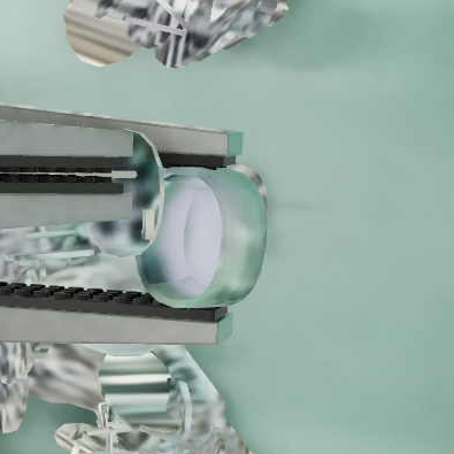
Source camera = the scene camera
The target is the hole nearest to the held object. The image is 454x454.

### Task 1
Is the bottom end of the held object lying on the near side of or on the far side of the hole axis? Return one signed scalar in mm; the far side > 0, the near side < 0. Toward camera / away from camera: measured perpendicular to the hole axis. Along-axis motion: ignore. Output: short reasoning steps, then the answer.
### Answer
Leading end at (125, 193), hole at (180, 237)
Gap along the axis ≈ 12.5 mm
Pushed straight in, it lands at (169, 193)
Its miss has a component of 10.4 px to the far side
Scale that way ≈ 3.95 px/mm
Offset = 10.4 / 3.95 = 2.6 mm
=> +2.6
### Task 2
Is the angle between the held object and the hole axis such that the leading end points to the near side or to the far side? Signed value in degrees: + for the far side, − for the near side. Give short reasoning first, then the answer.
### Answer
If it were straight, the held object would be seen about 42° from end-on
It's seen about 43° from end-on
Its tail end leans 43 - 42 = 1° to the far side, so its leading end points to the near side
=> -1
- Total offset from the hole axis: 8.8 mm
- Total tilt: 1°
